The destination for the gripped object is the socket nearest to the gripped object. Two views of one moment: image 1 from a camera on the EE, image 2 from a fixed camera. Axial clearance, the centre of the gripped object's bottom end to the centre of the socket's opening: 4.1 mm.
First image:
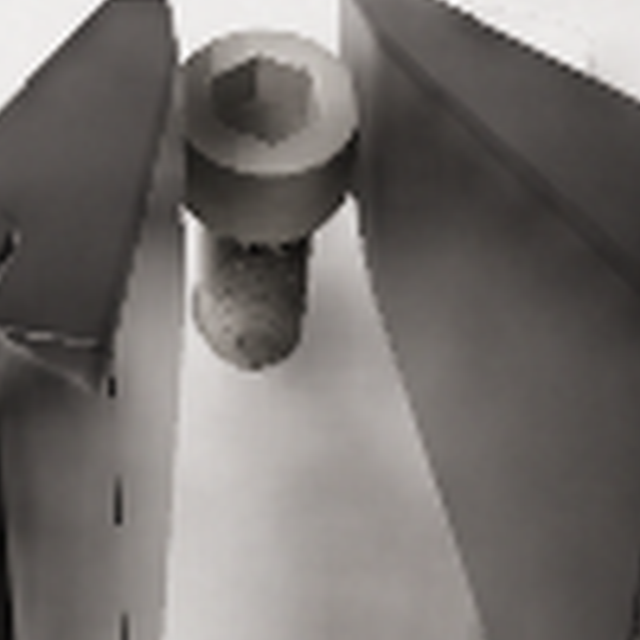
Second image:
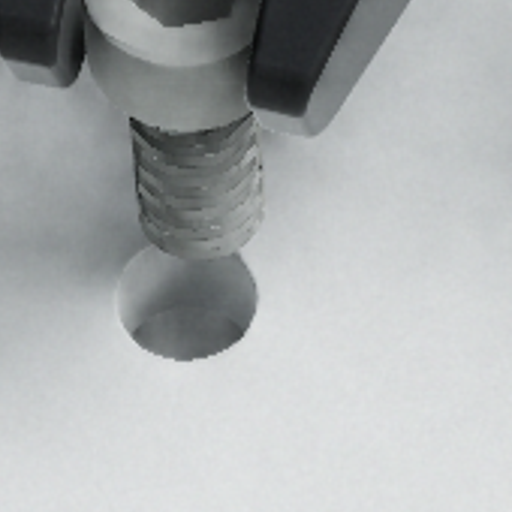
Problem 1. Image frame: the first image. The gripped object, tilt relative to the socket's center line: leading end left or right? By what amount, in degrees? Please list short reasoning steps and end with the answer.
Leading end at (250, 324)
20 mm back along its center line: (260, 171)
If it were straight, that would be at (254, 174)
The difference has a component of 6.3 px right
At about 14.37 px/mm, that's 6.3 / 14.37 = 0.4 mm
Its back end leans asin(0.4 / 20) = 1° that way, so its leading end points left
So: 1° left
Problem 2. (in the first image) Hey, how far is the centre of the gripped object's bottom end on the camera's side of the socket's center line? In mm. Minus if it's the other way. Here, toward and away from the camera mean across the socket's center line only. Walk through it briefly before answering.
The first image: leading end at (250, 324), socket at (244, 305)
The second image: leading end at (202, 210), socket at (186, 297)
Let g be the gap along the axis, d the offset away from the first image's camera, and s the offset to the right in the first image
s ≈ 0.5 mm
In the first image it looks -1.4 mm out along the axis: 0.52 g + 0.85 d = -1.4
In the second image it looks 5.5 mm out along the axis: 0.5 g - 0.8 d + 0.34 s = 5.5
Solving: g = 4.1 mm, d = -4.1 mm
So: 4.1
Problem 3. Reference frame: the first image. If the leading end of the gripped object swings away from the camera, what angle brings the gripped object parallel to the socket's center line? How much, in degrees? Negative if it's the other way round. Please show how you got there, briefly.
Leading end at (250, 324)
20 mm back along its center line: (260, 171)
If it were straight, that would be at (254, 174)
The difference has a component of 2.8 px away from the camera
At about 11.59 px/mm, that's 2.8 / 11.59 = 0.2 mm
Its back end leans asin(0.2 / 20) = 1° that way, so its leading end points toward the camera
So: 1
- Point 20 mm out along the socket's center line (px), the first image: (248, 161)
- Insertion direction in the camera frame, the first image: [0.06, 0.68, 0.73]
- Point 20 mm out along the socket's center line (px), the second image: (181, 136)
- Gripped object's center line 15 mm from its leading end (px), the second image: (192, 88)
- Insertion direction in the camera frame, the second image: [0.05, 0.57, 0.82]
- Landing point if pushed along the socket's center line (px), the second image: (203, 242)
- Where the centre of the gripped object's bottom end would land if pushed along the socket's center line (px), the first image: (249, 350)
